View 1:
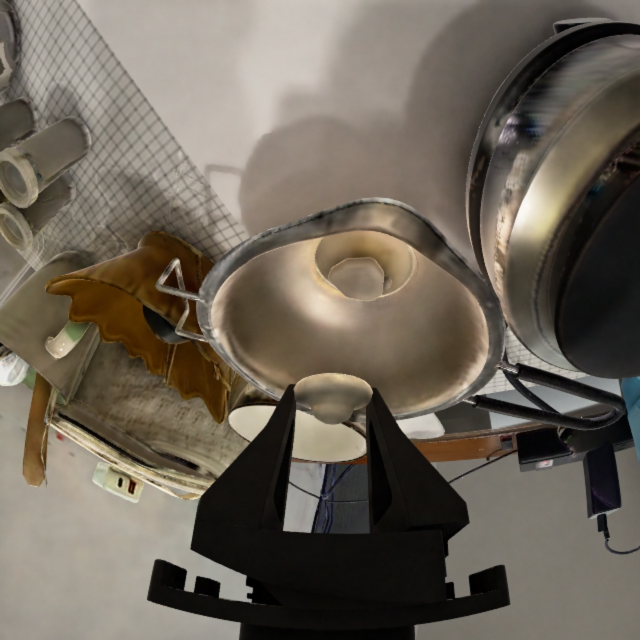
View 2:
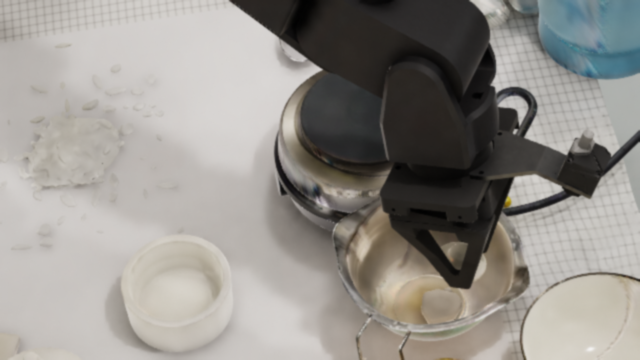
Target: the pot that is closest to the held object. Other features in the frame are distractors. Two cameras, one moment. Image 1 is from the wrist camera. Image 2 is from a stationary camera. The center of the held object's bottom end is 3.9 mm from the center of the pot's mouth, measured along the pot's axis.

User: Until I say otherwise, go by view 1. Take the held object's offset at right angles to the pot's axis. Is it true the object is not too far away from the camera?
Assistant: No
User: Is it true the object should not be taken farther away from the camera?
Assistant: Yes
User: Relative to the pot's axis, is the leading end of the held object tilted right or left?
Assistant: left
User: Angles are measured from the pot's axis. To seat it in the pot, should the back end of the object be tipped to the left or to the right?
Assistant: left
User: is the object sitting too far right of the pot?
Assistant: no
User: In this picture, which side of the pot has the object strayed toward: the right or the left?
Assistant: It has strayed toward the left.
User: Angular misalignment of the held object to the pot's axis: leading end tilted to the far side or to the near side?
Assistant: near side
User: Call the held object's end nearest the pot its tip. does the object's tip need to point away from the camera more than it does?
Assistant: yes
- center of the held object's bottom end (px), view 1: (333, 387)
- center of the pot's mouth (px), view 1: (349, 355)
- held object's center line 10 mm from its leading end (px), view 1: (332, 408)
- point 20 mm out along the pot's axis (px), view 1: (341, 398)
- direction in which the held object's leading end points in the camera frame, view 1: [0.04, -0.82, 0.57]
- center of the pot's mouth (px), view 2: (430, 256)
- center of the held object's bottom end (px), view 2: (459, 266)
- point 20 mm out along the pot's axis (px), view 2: (429, 238)
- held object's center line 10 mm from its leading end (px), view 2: (461, 256)
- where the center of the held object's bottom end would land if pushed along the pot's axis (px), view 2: (459, 269)
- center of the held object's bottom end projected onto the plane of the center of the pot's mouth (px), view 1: (334, 380)
